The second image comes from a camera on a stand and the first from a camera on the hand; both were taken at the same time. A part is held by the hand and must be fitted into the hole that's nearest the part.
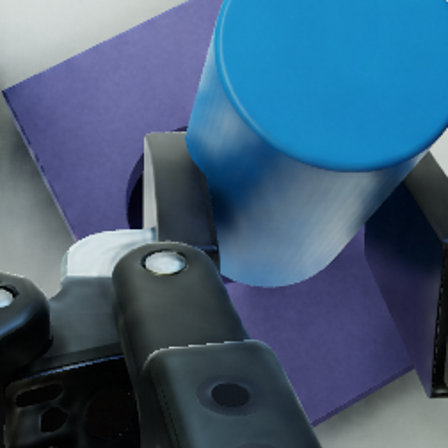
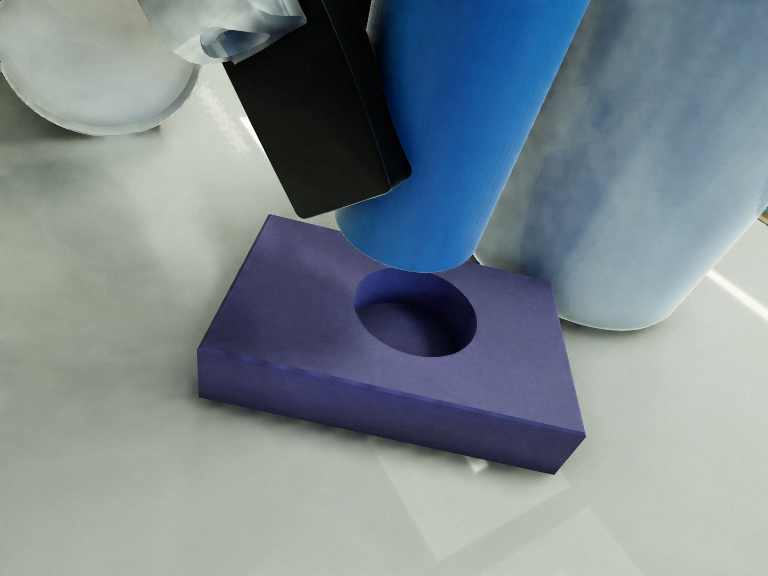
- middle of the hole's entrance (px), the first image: (207, 202)
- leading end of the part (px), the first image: (263, 196)
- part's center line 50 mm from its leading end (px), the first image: (324, 78)
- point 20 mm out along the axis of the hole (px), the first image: (213, 173)
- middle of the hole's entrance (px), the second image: (416, 308)
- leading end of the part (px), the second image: (406, 222)
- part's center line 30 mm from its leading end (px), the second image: (451, 77)
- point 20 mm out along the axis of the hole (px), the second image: (439, 241)
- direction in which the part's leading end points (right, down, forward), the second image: [-0.21, 0.69, 0.70]
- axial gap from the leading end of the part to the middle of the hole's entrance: 25.4 mm
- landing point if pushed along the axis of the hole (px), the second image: (380, 312)
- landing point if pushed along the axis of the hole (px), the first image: (250, 230)
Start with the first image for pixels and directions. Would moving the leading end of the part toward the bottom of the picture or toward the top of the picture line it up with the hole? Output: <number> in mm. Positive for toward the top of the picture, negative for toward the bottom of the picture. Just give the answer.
5.3
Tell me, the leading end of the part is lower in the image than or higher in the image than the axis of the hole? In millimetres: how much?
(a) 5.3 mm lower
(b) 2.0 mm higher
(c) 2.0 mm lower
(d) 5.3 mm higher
a
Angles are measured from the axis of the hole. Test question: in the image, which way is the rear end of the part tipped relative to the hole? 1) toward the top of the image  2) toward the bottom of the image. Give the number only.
1
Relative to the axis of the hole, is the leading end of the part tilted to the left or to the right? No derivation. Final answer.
left
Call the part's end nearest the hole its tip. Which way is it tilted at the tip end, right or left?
left
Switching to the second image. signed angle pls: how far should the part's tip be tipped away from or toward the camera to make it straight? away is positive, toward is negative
-4°
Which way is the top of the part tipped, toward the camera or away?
toward
